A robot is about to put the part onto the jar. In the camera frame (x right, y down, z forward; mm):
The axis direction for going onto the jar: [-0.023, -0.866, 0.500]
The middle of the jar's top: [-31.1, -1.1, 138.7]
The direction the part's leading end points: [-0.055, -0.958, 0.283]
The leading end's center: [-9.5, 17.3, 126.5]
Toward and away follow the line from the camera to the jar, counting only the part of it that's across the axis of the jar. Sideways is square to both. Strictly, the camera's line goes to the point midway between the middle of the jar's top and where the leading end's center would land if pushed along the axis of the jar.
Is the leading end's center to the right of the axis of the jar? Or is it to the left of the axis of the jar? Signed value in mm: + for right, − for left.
21

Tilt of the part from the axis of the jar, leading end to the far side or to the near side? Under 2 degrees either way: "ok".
Near side

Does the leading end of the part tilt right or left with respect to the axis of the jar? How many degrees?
Left, 4 degrees

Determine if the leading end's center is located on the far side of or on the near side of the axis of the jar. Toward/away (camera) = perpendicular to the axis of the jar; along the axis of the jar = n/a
Near side
